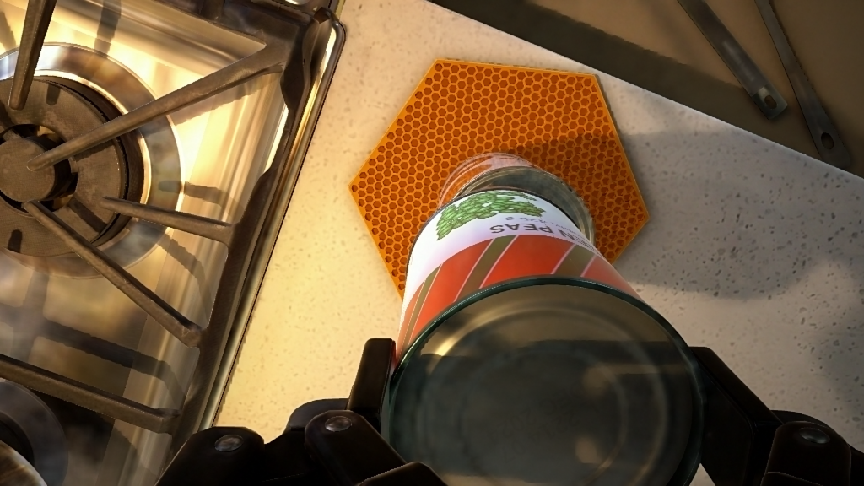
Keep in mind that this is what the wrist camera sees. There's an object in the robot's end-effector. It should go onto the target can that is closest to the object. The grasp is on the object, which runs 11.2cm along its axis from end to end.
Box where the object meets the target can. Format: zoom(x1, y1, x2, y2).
zoom(320, 86, 720, 486)
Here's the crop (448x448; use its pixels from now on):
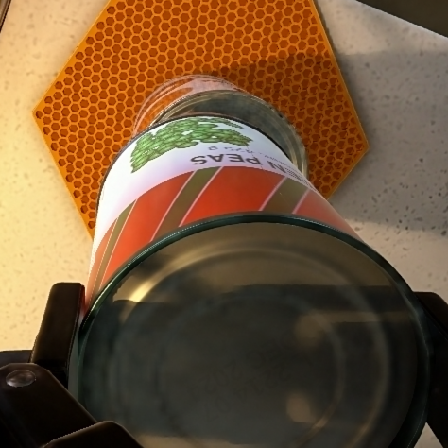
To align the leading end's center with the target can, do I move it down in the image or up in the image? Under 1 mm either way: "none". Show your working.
Leading end at [200, 214], target can at [219, 179]
Gap along the axis ≈ 36.9 mm
Pushed straight on, it lands at [192, 191]
Its miss has a component of 12.6 px down in the image
Scale that way ≈ 2.36 px/mm
Offset = 12.6 / 2.36 = 5.3 mm
So: Up
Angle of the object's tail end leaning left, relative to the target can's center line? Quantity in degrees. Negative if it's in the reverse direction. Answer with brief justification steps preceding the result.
Leading end at [200, 214]
50 mm back along its center line: [216, 269]
If it were straight, that would be at [215, 259]
The difference has a component of 1.1 px right
At about 3.43 px/mm, that's 1.1 / 3.43 = 0.3 mm
Its tail end leans asin(0.3 / 50) = 0° that way
So: 0
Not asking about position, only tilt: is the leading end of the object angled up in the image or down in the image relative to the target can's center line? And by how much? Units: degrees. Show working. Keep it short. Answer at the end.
Leading end at [200, 214]
50 mm back along its center line: [216, 269]
If it were straight, that would be at [215, 259]
The difference has a component of 10.4 px down in the image
At about 3.27 px/mm, that's 10.4 / 3.27 = 3.2 mm
Its tail end leans asin(3.2 / 50) = 4° that way, so its leading end points up in the image
So: Up, 4 deg
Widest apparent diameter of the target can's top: 180 px
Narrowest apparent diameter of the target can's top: 173 px
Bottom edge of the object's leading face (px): [197, 309]
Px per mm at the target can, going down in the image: 2.4
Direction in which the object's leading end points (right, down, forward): [0.01, -0.26, 0.96]
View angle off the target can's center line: 14 deg
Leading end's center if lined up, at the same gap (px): [231, 200]
